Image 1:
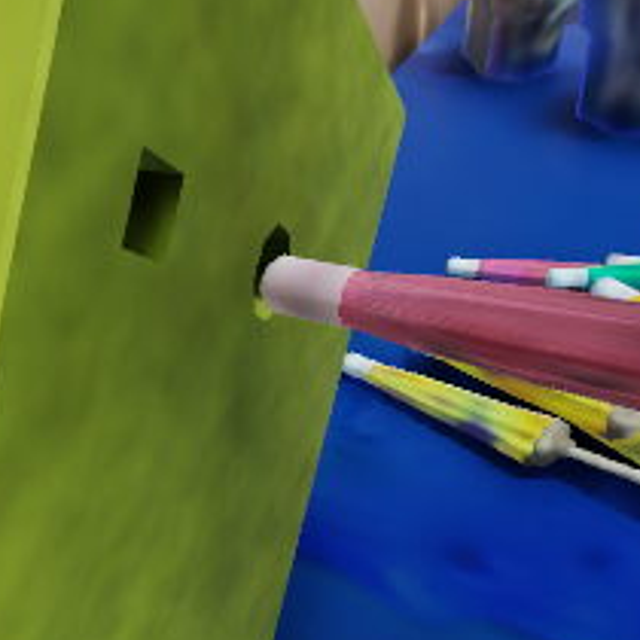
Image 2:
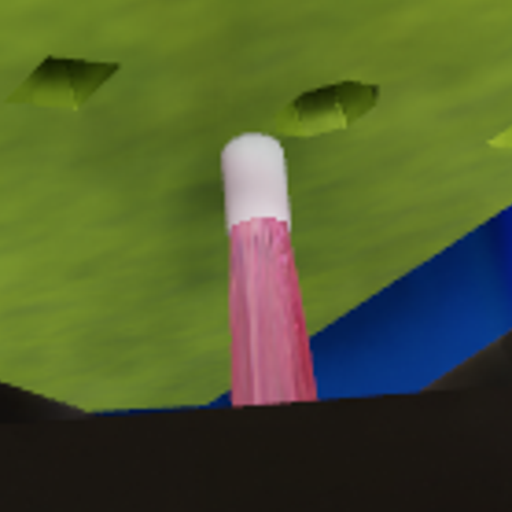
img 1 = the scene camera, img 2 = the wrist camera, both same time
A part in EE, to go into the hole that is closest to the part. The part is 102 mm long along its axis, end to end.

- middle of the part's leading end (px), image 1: (269, 282)
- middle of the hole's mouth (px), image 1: (272, 273)
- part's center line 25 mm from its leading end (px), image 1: (579, 345)
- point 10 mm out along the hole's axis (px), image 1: (373, 289)
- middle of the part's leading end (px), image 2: (251, 141)
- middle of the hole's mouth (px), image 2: (326, 109)
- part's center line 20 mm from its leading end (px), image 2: (271, 370)
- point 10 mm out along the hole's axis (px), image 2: (361, 214)
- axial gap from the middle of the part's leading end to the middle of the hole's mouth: 2.7 mm
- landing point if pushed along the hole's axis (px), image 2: (242, 113)
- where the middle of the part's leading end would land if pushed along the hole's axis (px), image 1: (241, 277)
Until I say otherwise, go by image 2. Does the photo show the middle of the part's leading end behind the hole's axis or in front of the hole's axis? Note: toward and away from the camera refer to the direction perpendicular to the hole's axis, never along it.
in front
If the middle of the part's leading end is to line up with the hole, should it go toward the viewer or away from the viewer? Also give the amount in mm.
away, 4.6 mm
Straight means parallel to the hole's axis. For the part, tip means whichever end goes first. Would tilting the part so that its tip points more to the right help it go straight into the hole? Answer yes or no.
no
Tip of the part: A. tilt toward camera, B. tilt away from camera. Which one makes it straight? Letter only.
A
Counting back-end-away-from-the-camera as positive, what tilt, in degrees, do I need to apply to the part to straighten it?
7 degrees
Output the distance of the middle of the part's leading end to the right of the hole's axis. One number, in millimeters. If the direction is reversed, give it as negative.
-6.8
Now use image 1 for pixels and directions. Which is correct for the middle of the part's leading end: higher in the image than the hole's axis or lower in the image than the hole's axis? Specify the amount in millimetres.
lower, 0.9 mm
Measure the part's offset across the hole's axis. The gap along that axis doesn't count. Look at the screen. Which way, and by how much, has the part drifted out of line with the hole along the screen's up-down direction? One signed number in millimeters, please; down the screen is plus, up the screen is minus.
+0.9 mm
